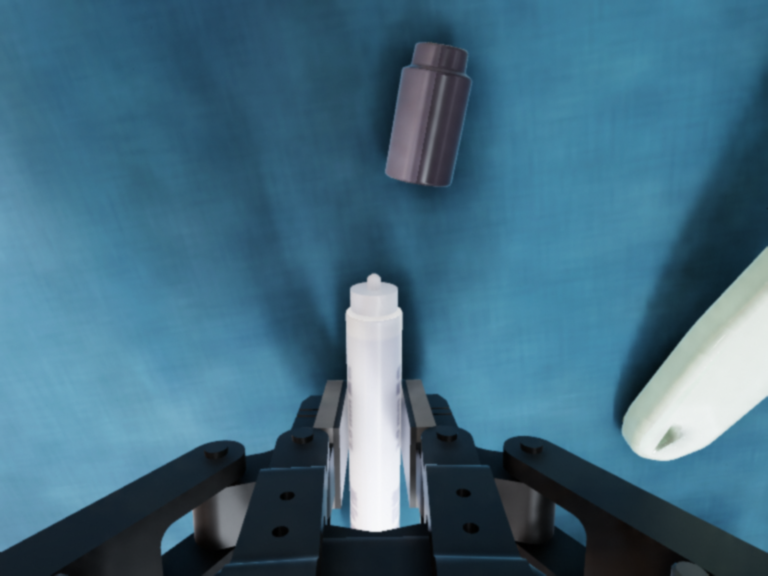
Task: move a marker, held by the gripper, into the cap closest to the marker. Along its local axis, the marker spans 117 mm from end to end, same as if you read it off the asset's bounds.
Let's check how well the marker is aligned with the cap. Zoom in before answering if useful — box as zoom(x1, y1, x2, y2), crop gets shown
zoom(270, 60, 620, 410)
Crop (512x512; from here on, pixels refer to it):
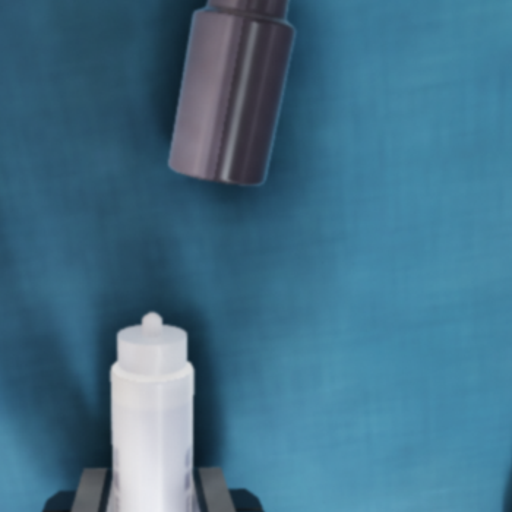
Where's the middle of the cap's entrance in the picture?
(216, 174)
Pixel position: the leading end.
(152, 312)
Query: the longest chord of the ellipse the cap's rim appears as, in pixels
83
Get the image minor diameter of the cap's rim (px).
12
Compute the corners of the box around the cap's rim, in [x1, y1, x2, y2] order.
[175, 165, 257, 184]
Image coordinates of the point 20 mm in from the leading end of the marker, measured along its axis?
(152, 406)
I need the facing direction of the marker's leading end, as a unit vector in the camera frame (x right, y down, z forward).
[0.00, -0.95, -0.30]
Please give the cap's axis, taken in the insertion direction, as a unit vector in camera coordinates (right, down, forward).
[0.16, -0.92, -0.37]
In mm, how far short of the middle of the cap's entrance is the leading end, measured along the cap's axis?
28.6 mm
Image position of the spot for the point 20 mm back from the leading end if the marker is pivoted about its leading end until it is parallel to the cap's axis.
(137, 401)
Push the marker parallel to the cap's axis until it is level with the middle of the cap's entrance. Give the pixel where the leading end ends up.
(176, 167)
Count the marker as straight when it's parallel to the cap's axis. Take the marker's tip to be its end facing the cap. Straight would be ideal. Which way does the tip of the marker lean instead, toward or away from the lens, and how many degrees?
Away from the lens, 4°
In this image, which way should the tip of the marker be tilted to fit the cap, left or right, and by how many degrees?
Right, 9 degrees
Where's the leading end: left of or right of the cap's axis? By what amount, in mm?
7.5 mm left
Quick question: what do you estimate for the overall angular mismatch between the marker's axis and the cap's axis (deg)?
10
